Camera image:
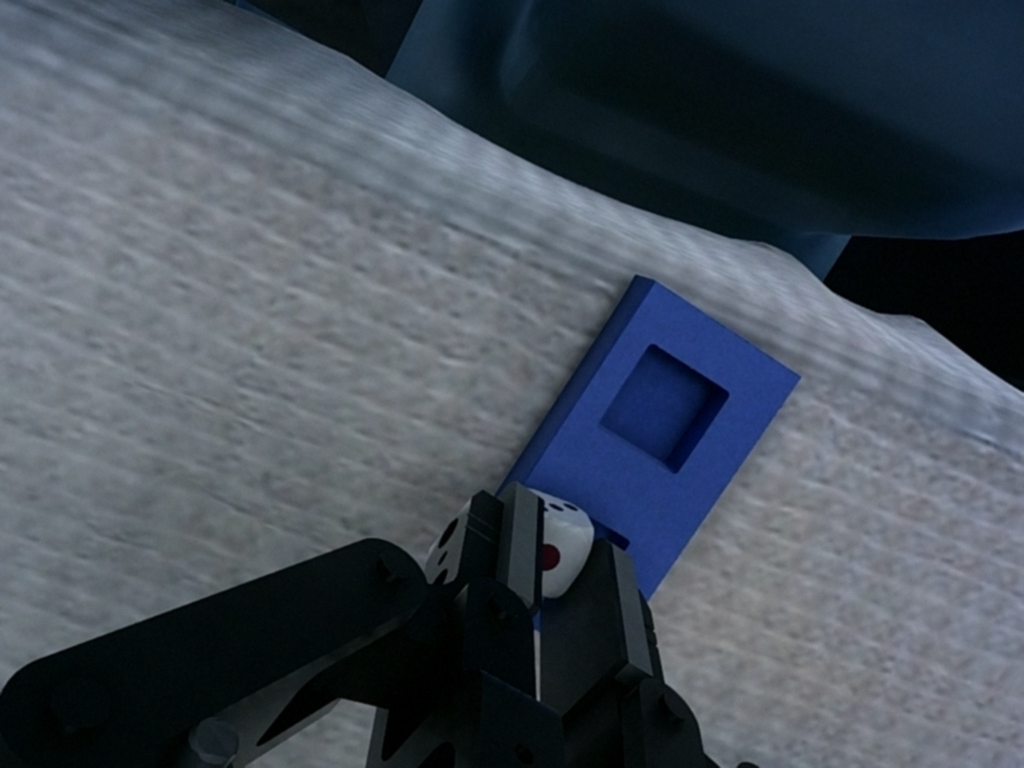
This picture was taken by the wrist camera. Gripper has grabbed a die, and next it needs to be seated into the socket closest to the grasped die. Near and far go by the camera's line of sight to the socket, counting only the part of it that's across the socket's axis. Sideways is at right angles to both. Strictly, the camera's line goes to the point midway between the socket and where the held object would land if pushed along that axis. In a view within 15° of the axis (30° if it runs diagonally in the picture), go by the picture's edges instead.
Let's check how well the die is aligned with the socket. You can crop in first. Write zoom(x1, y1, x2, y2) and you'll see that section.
zoom(360, 330, 670, 640)
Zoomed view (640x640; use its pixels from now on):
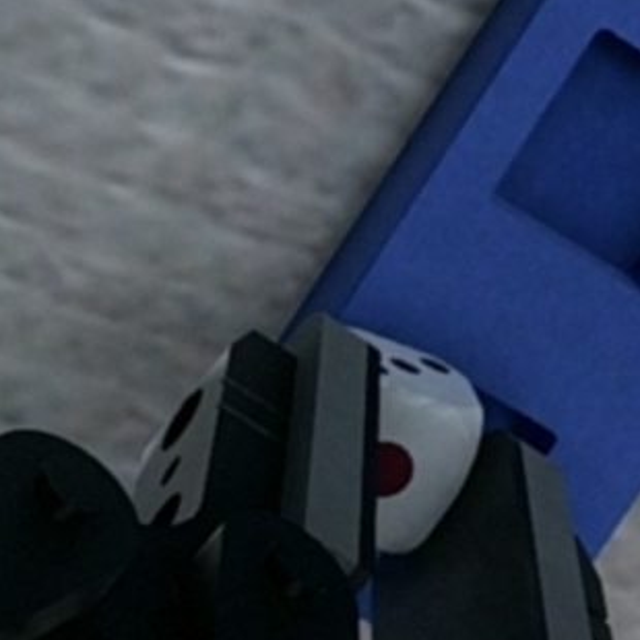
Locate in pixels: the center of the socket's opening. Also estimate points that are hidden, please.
(423, 471)
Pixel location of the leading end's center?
(364, 408)
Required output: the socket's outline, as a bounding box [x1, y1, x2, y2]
[283, 338, 561, 599]
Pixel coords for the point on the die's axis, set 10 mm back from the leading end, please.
(376, 445)
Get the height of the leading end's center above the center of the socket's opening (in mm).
3
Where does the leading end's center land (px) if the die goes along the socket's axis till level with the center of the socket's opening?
(361, 398)
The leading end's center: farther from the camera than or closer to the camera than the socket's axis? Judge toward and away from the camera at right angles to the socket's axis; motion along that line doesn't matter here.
Closer
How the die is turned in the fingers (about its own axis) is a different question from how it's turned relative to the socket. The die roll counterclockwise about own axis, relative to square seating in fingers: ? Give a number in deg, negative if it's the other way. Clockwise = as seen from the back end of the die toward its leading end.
13
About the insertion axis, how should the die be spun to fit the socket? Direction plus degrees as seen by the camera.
CW 10°
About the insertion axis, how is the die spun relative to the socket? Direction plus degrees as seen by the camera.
CCW 10°
